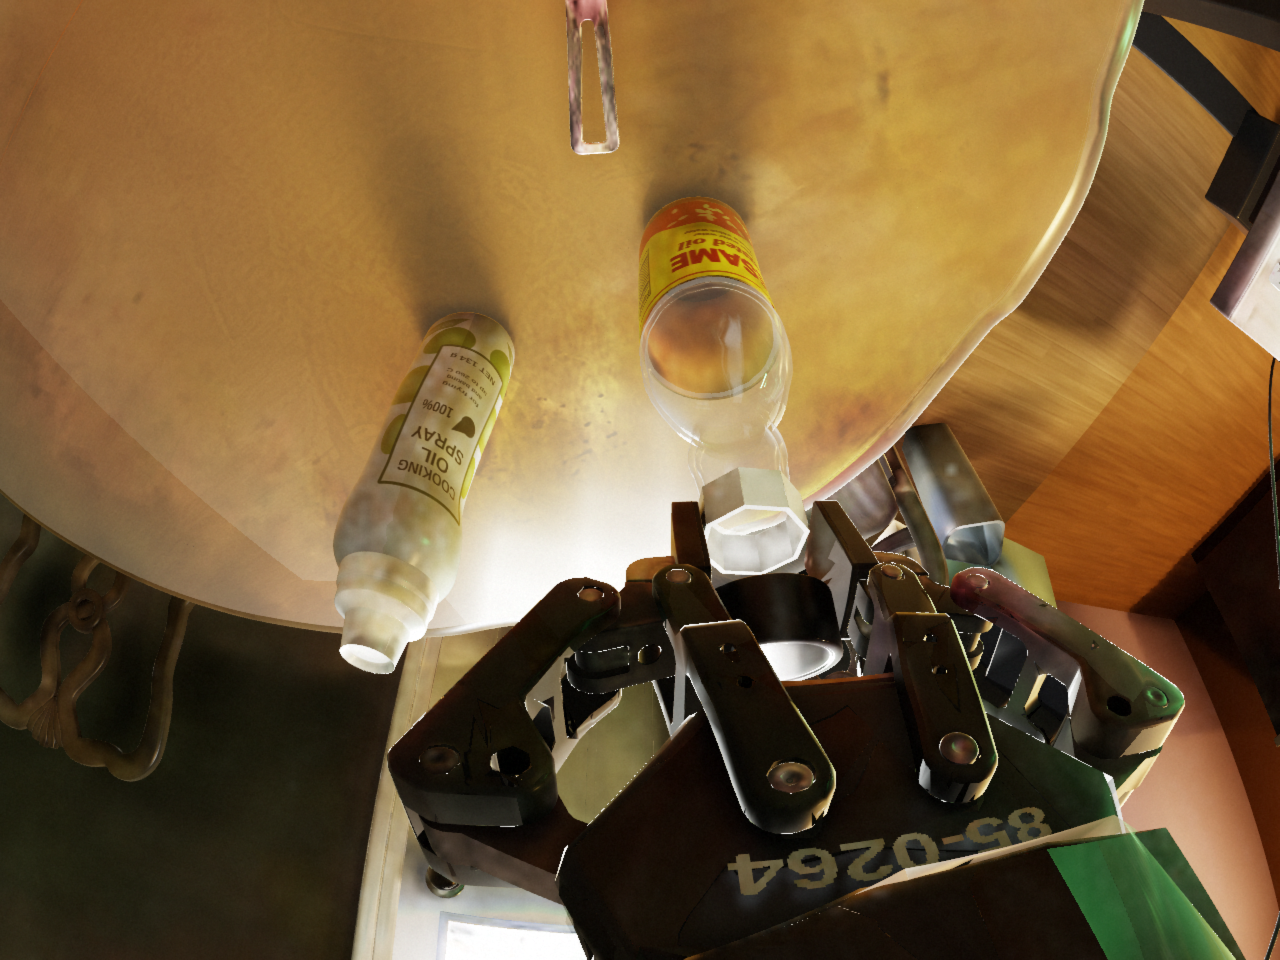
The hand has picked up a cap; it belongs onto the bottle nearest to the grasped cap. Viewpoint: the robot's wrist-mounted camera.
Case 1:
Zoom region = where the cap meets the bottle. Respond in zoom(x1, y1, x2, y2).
zoom(610, 400, 860, 650)
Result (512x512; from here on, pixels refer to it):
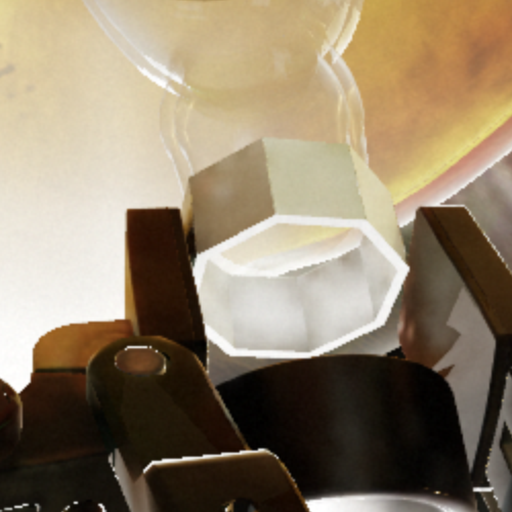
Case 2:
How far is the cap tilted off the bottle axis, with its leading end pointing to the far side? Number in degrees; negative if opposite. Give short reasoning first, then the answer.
If it were straight, the cap would be seen about 57° from end-on
It's seen about 66° from end-on
Its back end leans 66 - 57 = 9° to the far side, so its leading end points to the near side
So: -9
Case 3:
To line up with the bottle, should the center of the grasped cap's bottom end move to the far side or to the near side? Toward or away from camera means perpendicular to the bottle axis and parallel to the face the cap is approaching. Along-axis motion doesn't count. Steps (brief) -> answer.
Leading end at (314, 417), bottle at (295, 291)
Gap along the axis ≈ 17.4 mm
Pushed straight on, it lands at (297, 308)
Its miss has a component of 16.9 px to the far side
Scale that way ≈ 4.78 px/mm
Offset = 16.9 / 4.78 = 3.5 mm
So: near side
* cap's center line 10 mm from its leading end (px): (323, 491)
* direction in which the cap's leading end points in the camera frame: [-0.02, -0.80, 0.59]
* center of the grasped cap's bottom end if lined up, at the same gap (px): (313, 401)
